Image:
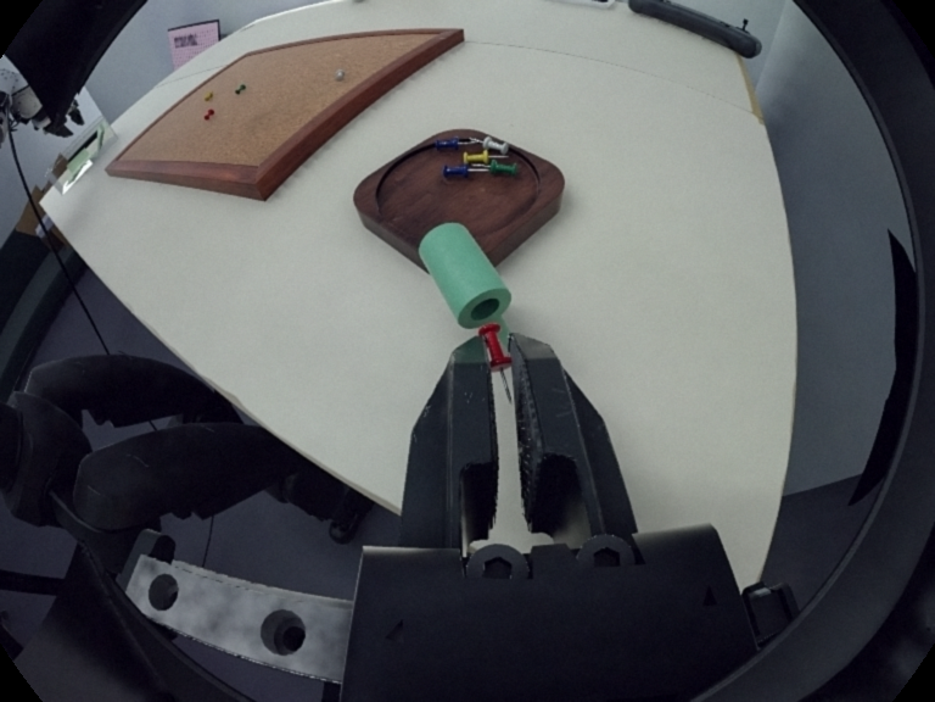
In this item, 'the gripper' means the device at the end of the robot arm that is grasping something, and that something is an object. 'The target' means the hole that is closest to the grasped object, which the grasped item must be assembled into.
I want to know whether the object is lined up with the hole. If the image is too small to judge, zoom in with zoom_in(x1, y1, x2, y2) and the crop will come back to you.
zoom_in(370, 270, 560, 460)
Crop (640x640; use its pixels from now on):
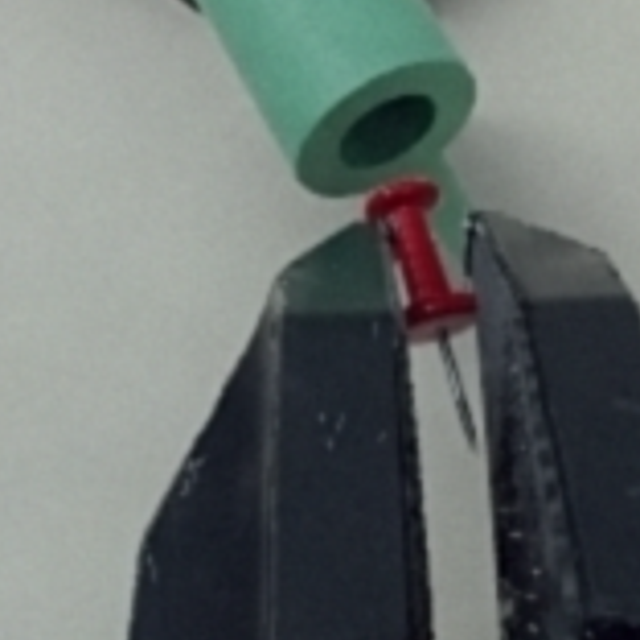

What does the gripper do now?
Swing the object's rear end 13.0° right and 2.6° towards the camera, pivoting on its leading end. Move the object 2 mm right and 2 mm towards the camera. Then push it straight in.
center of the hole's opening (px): (388,132)
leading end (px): (398,192)
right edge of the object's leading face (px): (437,178)
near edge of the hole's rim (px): (373,107)
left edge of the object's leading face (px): (360,206)
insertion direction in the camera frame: [-0.43, -0.79, 0.44]
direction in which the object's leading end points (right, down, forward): [-0.24, -0.90, 0.36]
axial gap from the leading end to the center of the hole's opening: 5 mm
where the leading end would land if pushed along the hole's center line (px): (374,151)
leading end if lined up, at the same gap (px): (413,172)
